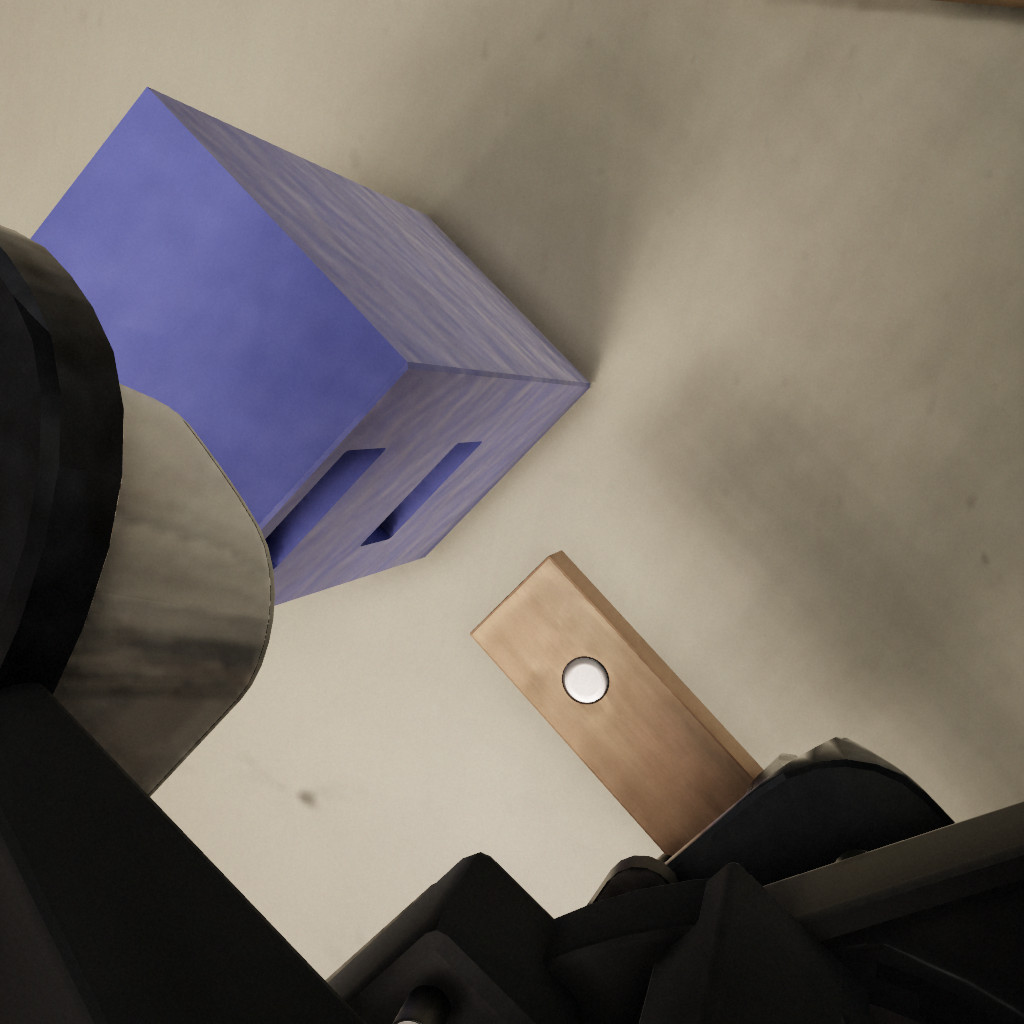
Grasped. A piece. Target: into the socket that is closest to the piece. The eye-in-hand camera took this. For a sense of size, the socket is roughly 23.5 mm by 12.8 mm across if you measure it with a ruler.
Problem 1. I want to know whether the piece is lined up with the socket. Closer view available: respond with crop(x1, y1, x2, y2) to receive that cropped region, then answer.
crop(150, 280, 760, 890)
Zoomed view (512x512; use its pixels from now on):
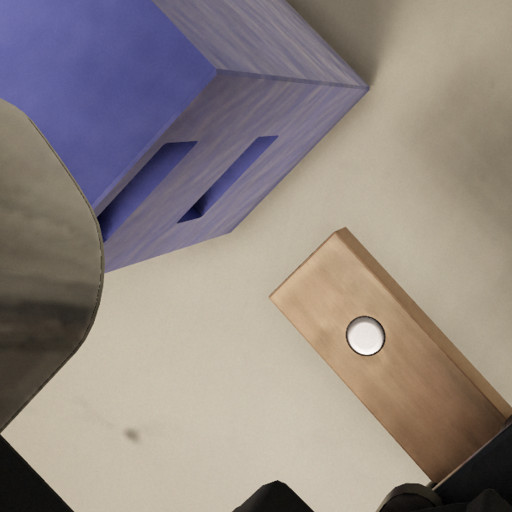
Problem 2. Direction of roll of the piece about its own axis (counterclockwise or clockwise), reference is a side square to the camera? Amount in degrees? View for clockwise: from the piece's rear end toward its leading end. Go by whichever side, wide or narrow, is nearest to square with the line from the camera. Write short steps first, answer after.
Across its leading end, its midline runs from (273, 293) to (340, 228)
Square to the camera, that would run from (270, 294) to (342, 228)
So it's rolled about 19° counterclockwise
So: Counterclockwise, 19°
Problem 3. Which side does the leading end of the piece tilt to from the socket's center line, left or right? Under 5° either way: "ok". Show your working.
Leading end at (306, 261)
30 mm back along its center line: (421, 386)
If it were straight, that would be at (421, 385)
The difference has a component of 1.1 px left
At about 5.68 px/mm, that's 1.1 / 5.68 = 0.2 mm
Its rear end leans asin(0.2 / 30) = 0° that way
So: ok
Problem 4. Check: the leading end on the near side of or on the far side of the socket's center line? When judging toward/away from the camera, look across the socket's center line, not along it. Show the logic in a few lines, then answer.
Leading end at (306, 261), socket at (228, 178)
Gap along the axis ≈ 22.7 mm
Pushed straight in, it lands at (222, 171)
Its miss has a component of 9.5 px to the near side
Scale that way ≈ 1.12 px/mm
Offset = 9.5 / 1.12 = 8.5 mm
So: Near side
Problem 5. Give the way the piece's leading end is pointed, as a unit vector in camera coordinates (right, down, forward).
[-0.67, -0.73, 0.15]
